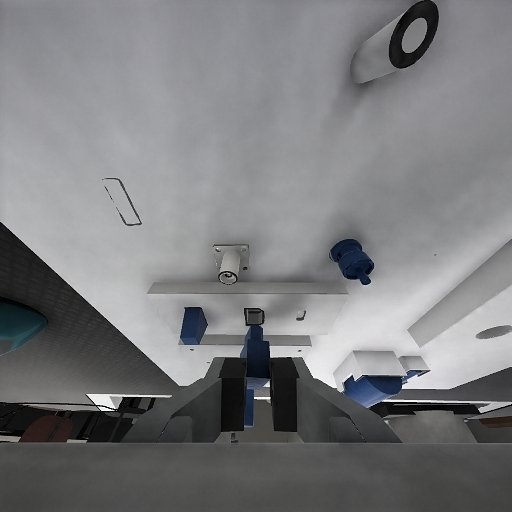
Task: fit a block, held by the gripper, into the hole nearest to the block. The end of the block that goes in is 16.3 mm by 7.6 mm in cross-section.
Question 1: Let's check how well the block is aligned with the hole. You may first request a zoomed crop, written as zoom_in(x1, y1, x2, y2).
zoom_in(200, 280, 310, 390)
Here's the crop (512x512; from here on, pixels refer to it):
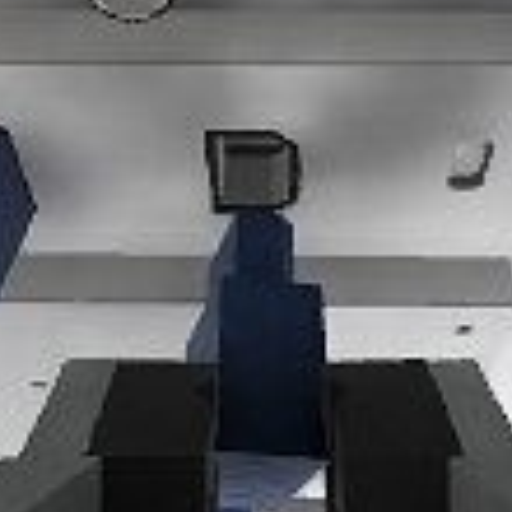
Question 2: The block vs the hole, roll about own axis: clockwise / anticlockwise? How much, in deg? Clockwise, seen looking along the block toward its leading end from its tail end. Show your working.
Across its leading end, its midline runs from [221, 239] to [279, 247]
Matched to the hole, that would run from [220, 243] to [280, 243]
So it's rolled about 15° clockwise
=> 15° clockwise
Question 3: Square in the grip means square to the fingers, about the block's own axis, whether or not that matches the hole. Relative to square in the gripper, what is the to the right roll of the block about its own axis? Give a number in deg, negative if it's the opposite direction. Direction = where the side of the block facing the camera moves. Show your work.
Across its leading end, its midline runs from [221, 239] to [279, 247]
Square in the fingers, that would run from [220, 243] to [280, 243]
So it's rolled about 14° to the right
=> 14
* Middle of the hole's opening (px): [254, 175]
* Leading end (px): [250, 243]
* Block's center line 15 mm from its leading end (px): [249, 376]
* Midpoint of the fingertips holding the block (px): [270, 426]
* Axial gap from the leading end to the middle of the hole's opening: 9.7 mm
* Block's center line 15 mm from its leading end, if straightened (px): [247, 375]
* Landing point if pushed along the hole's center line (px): [252, 173]
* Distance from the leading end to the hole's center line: 0.4 mm
